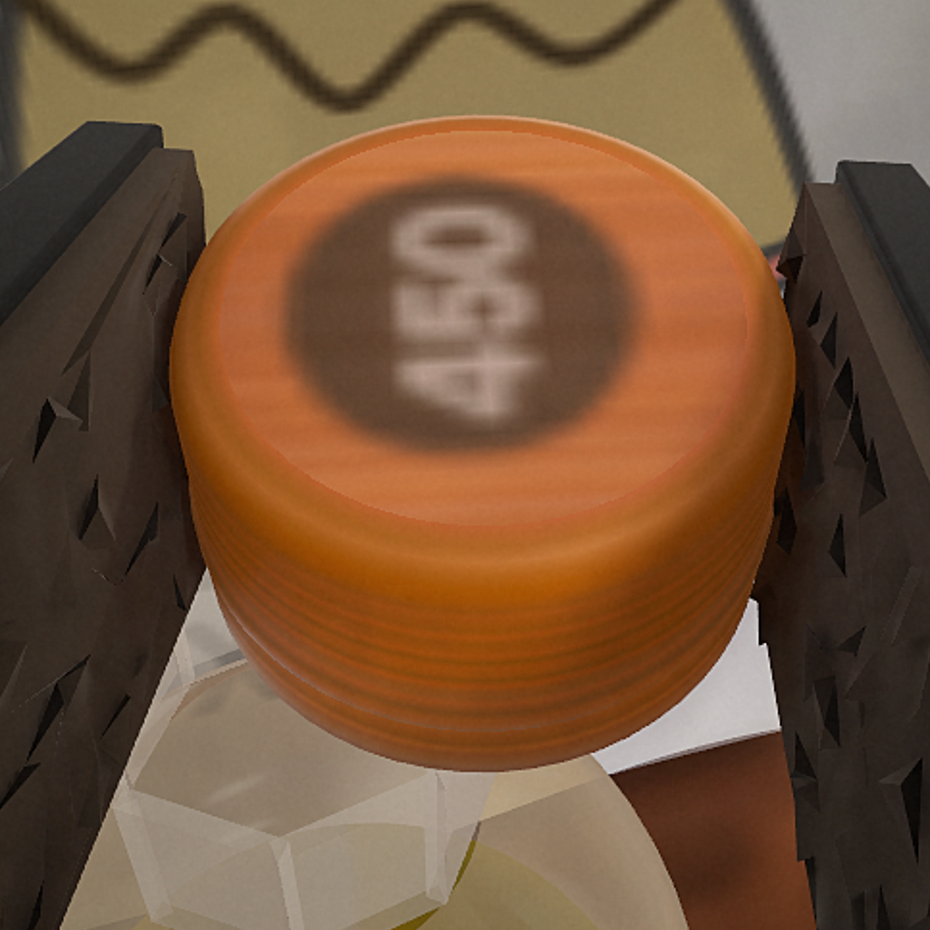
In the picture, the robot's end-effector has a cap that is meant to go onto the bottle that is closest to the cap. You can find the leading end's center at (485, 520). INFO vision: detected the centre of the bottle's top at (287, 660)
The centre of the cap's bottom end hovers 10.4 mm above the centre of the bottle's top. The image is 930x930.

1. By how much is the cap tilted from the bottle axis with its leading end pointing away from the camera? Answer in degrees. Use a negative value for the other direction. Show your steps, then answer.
If it were straight, the cap would be seen about 39° from end-on
It's seen about 34° from end-on
Its back end leans 39 - 34 = 5° toward the camera, so its leading end points away from the camera
=> 5

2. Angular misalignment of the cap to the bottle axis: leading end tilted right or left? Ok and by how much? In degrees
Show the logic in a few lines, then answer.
Leading end at (485, 520)
10 mm back along its center line: (485, 417)
If it were straight, that would be at (488, 403)
The difference has a component of 4.7 px left
At about 18.64 px/mm, that's 4.7 / 18.64 = 0.3 mm
Its back end leans asin(0.3 / 10) = 2° that way, so its leading end points right
=> right, 2 degrees

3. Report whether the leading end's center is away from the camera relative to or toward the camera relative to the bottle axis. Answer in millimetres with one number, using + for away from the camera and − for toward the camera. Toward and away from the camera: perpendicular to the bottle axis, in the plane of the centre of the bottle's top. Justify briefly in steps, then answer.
Leading end at (485, 520), bottle at (287, 660)
Gap along the axis ≈ 10.4 mm
Pushed straight on, it lands at (483, 624)
Its miss has a component of 20.7 px away from the camera
Scale that way ≈ 13.26 px/mm
Offset = 20.7 / 13.26 = 1.6 mm
=> 1.6

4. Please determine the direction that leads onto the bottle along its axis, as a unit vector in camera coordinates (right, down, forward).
[-0.05, 0.69, 0.72]

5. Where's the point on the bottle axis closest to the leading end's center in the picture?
(272, 557)
